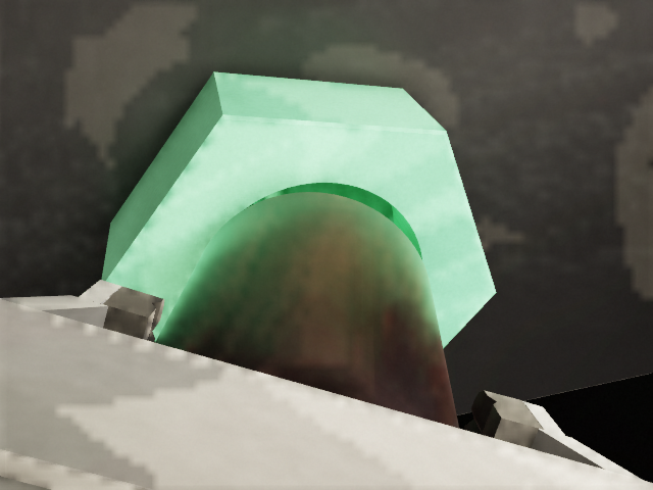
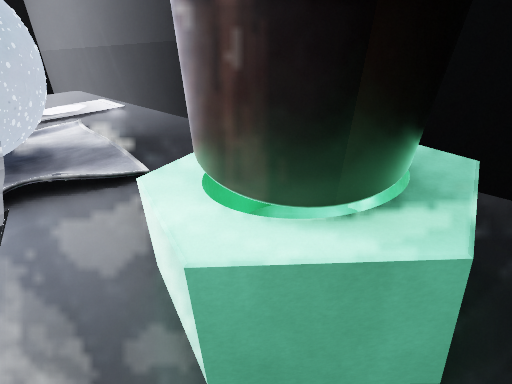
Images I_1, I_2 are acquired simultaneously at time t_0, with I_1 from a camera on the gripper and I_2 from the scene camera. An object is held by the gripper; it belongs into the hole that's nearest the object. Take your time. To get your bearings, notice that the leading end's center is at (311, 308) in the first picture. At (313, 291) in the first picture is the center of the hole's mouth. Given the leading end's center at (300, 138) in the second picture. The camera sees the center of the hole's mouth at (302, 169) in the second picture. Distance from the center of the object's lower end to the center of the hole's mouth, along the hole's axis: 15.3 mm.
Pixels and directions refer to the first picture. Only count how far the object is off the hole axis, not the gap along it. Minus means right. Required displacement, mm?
-3 mm

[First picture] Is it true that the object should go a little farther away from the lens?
Yes

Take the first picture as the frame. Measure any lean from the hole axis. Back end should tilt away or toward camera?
away

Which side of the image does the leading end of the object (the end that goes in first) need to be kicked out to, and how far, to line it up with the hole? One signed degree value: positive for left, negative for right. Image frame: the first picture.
12°
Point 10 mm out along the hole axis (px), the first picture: (318, 307)
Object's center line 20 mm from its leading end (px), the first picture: (306, 340)
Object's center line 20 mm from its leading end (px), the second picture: (305, 89)
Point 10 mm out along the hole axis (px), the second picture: (302, 146)
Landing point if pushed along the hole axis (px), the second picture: (301, 173)
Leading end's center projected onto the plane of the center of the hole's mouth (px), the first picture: (303, 283)
